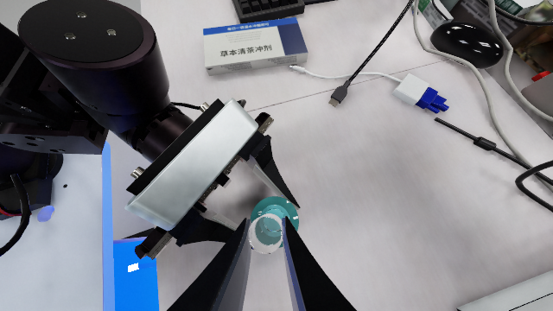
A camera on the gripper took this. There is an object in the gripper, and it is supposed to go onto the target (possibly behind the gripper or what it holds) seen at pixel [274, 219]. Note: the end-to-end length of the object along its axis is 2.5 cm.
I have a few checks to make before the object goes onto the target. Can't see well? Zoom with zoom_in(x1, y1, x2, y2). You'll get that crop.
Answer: zoom_in(230, 190, 330, 290)
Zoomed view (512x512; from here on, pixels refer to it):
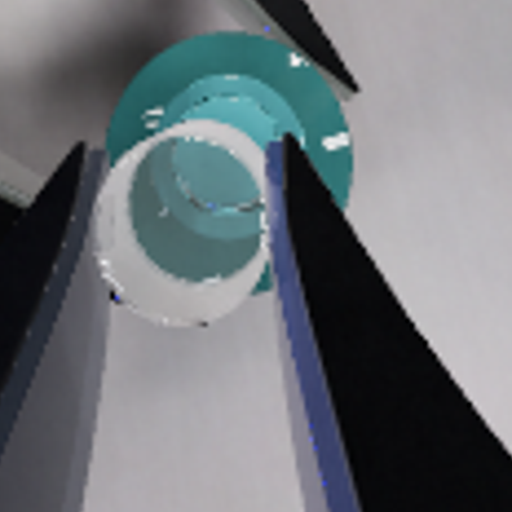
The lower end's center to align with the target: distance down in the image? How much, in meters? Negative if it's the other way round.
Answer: -0.0064
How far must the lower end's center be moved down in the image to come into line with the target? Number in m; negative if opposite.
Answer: -0.0064
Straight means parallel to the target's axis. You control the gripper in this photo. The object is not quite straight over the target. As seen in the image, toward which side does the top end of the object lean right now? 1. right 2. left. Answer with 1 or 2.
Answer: 2
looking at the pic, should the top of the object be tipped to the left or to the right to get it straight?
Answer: right
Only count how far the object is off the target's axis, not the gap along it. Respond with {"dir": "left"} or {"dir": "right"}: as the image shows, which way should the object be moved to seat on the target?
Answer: {"dir": "right"}
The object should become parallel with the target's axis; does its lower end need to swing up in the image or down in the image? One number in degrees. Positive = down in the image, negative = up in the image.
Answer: +4
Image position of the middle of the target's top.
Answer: [226, 150]
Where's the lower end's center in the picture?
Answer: [201, 201]
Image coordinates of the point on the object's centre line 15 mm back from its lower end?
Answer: [190, 215]
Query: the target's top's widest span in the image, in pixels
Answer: 113 px
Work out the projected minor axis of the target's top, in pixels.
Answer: 105 px
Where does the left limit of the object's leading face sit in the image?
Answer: [124, 201]
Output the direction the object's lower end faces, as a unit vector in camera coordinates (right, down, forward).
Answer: [0.05, 0.29, 0.96]
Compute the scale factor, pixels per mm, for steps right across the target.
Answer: 7.3
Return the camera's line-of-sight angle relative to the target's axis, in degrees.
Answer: 1 degree
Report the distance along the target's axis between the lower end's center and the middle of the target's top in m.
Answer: Hard to tell when looking along the axis: about 0.0000 to 0.0050 m. A side view would settle it.
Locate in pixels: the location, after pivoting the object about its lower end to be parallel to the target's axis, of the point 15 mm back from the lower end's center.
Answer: [196, 206]
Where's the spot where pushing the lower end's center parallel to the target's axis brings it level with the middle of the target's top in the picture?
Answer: [202, 201]
